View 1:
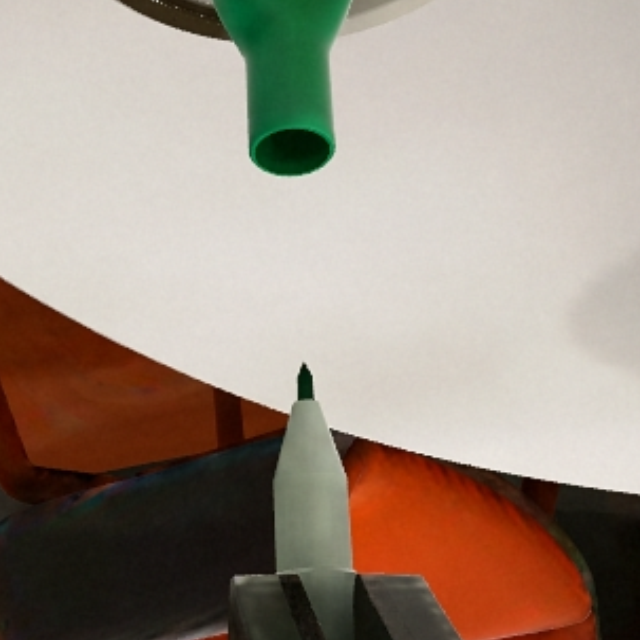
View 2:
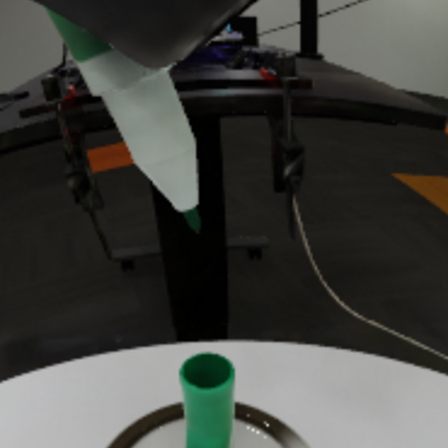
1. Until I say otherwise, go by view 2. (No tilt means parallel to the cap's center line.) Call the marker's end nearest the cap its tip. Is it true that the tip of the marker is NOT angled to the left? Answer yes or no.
yes

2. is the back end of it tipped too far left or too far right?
left

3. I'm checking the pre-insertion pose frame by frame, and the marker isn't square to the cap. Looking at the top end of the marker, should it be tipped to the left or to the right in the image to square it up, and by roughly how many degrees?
To the right, about 14°
